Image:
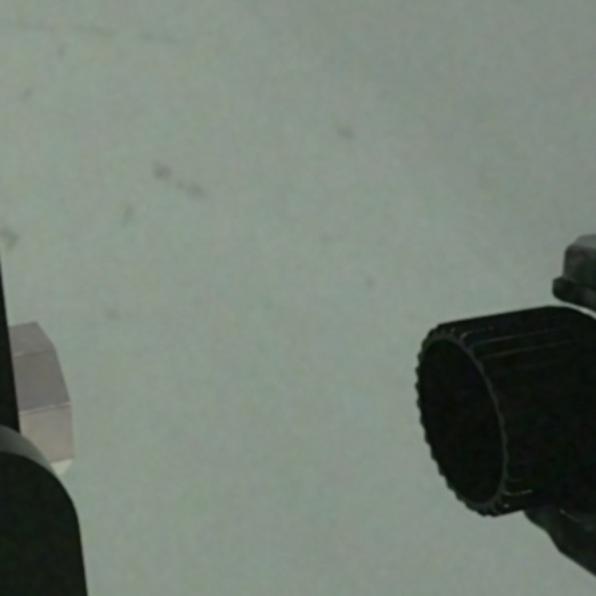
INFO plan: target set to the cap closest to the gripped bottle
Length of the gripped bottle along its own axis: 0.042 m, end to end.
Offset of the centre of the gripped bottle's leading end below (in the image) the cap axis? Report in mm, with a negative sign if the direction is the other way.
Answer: -8.1
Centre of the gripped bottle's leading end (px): [49, 397]
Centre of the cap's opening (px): [459, 420]
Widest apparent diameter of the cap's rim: 168 px
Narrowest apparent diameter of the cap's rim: 72 px
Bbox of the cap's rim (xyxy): [419, 339, 503, 503]
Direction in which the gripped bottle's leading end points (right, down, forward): [0.97, -0.16, 0.19]
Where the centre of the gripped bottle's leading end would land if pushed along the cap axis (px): [443, 320]
